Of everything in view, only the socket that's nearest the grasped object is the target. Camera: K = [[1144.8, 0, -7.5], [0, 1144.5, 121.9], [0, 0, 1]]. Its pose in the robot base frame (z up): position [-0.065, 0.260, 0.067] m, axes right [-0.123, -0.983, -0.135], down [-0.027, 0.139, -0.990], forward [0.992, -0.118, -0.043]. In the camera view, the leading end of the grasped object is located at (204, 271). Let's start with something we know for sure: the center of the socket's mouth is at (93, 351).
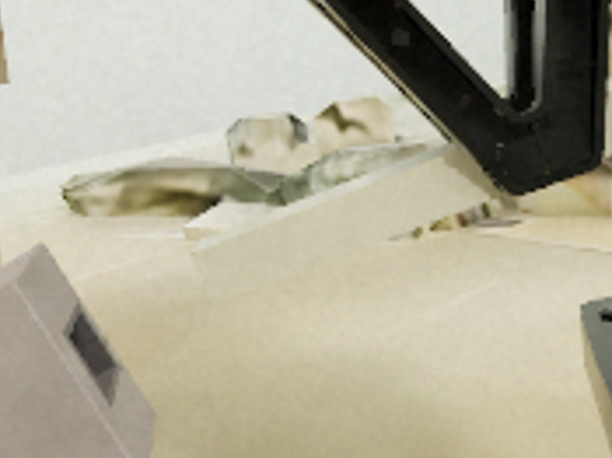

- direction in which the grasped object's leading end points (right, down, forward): [-0.89, 0.39, 0.25]

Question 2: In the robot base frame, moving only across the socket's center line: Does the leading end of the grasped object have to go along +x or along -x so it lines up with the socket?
-x
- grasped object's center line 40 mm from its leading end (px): (434, 183)
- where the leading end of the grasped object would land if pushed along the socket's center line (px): (91, 340)

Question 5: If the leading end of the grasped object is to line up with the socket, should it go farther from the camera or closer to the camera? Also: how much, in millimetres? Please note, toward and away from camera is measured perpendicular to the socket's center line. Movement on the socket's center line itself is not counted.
Unclear from this view: probably between 10.0 mm closer and 2.0 mm farther. I'd look again from closer, or from another side.

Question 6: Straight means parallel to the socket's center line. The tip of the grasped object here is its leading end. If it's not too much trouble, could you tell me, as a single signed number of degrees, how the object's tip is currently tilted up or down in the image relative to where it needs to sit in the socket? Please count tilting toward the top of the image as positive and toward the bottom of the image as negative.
+10°

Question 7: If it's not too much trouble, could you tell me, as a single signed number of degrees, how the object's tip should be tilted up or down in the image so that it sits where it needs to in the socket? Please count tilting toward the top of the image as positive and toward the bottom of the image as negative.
-10°
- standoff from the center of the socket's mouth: 23.2 mm
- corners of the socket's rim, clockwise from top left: (80, 310), (116, 364), (108, 397), (68, 337)
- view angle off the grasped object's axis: 82°

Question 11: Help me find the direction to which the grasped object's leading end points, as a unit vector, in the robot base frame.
[0.35, 0.90, -0.28]

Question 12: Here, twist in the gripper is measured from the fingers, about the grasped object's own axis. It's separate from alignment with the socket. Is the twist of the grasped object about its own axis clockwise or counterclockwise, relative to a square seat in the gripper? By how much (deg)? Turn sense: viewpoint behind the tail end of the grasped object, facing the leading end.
counterclockwise, 1°

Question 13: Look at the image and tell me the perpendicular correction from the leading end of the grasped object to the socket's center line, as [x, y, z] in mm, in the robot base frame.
[-3.7, 0.6, -1.1]
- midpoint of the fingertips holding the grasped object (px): (529, 165)
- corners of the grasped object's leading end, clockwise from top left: (198, 240), (218, 287), (211, 304), (190, 254)
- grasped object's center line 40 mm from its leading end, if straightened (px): (412, 144)

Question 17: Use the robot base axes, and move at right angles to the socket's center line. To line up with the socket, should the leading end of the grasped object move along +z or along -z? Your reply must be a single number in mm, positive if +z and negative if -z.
-1.1
